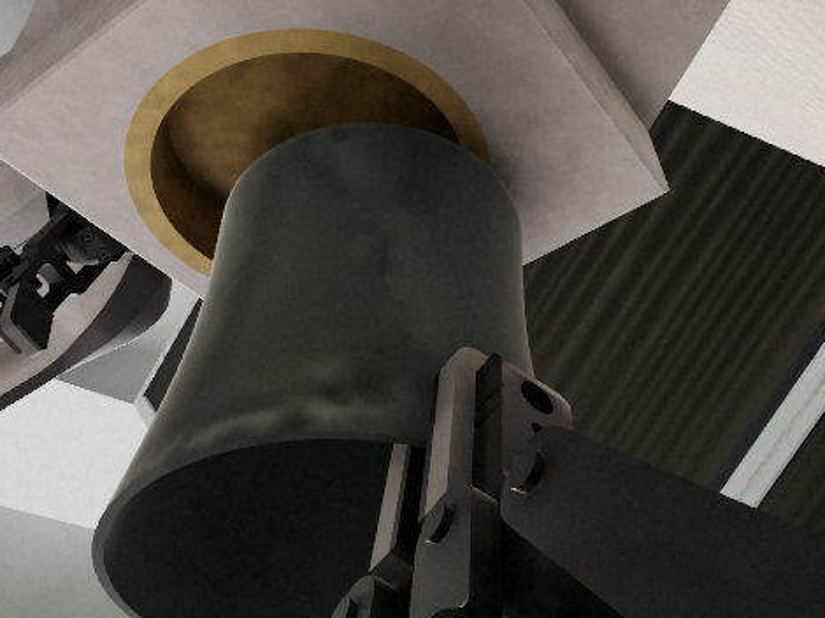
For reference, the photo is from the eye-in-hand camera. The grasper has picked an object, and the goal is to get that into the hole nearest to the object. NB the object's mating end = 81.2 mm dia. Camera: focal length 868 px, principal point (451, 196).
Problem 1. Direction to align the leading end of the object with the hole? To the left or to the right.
Left

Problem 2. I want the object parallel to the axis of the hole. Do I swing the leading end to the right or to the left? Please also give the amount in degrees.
Left, 2°

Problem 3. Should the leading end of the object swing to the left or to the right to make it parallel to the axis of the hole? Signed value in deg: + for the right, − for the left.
-2

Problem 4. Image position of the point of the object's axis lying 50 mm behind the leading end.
(365, 386)

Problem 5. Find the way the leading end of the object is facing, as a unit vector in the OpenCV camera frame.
[-0.03, -0.64, 0.77]

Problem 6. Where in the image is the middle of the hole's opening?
(311, 184)

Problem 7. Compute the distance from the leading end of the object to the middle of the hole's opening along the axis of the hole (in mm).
4 mm

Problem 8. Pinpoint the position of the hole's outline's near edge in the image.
(312, 52)

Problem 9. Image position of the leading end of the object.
(373, 239)

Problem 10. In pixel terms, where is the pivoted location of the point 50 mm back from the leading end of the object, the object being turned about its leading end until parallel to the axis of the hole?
(373, 392)

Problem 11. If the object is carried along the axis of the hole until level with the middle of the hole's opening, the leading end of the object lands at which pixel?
(373, 229)

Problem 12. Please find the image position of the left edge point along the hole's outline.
(151, 178)

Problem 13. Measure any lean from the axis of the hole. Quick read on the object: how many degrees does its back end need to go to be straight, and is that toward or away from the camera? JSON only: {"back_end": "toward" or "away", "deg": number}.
{"back_end": "away", "deg": 2}

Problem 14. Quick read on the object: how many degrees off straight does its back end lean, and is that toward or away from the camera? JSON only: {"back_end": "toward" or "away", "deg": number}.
{"back_end": "toward", "deg": 2}

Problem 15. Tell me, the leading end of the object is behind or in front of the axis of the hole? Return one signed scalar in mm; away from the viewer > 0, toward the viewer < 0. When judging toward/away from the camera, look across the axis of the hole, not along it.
16

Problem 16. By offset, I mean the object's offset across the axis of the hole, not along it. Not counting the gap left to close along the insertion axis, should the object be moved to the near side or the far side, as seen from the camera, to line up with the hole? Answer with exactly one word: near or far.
near
